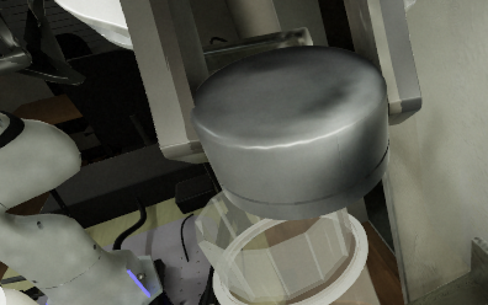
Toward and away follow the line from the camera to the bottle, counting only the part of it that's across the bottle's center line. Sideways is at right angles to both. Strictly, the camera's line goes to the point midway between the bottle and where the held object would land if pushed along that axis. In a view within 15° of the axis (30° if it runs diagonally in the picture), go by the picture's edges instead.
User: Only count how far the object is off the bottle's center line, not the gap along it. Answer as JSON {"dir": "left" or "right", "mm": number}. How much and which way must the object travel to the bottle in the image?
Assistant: {"dir": "left", "mm": 11}
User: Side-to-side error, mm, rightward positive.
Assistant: 11 mm
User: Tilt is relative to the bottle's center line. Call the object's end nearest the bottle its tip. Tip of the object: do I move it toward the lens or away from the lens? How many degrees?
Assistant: Toward the lens, 11°
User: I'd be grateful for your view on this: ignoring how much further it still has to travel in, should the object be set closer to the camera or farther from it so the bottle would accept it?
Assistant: closer
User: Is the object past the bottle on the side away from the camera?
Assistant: Yes
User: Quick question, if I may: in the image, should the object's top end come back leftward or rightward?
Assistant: It should come back 3° leftward.
